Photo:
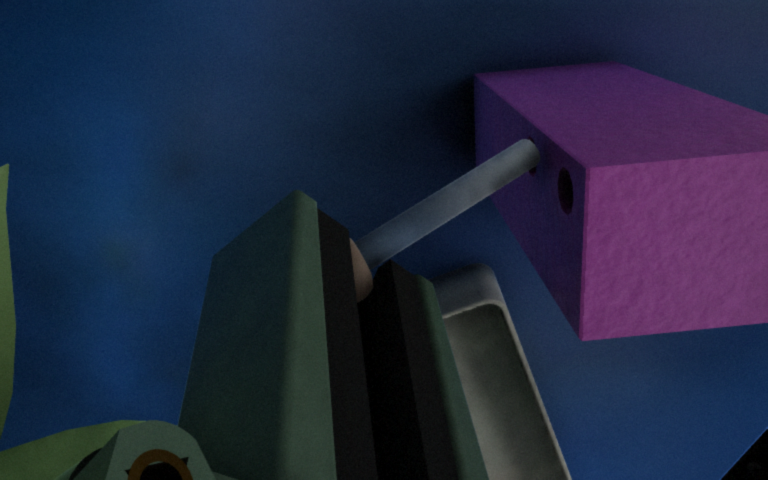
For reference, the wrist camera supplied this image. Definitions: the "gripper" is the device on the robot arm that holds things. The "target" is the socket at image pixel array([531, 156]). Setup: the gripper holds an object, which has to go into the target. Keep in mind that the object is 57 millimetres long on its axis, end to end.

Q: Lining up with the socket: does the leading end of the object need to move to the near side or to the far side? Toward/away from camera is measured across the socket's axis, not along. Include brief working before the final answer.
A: Leading end at (533, 149), socket at (531, 156)
Gap along the axis ≈ 1.8 mm
Pushed straight in, it lands at (542, 149)
Its miss has a component of 11.6 px to the near side
Scale that way ≈ 1.28 px/mm
Offset = 11.6 / 1.28 = 9.1 mm
=> Far side
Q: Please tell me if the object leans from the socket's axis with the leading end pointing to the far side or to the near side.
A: Far side
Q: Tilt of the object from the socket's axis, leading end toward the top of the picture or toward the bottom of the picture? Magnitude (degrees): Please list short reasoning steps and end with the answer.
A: Leading end at (533, 149)
30 mm back along its center line: (406, 225)
If it were straight, that would be at (383, 163)
The difference has a component of 62.6 px toward the bottom of the picture
At about 5.14 px/mm, that's 62.6 / 5.14 = 12.2 mm
Its back end leans asin(12.2 / 30) = 24° that way, so its leading end points toward the top of the picture
=> Up, 24 degrees
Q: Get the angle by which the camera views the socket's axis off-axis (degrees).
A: 76 degrees
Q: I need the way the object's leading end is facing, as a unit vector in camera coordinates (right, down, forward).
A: [0.85, -0.51, 0.17]
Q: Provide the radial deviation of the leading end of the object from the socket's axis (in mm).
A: 9.1 mm
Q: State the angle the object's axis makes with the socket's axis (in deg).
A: 27 degrees
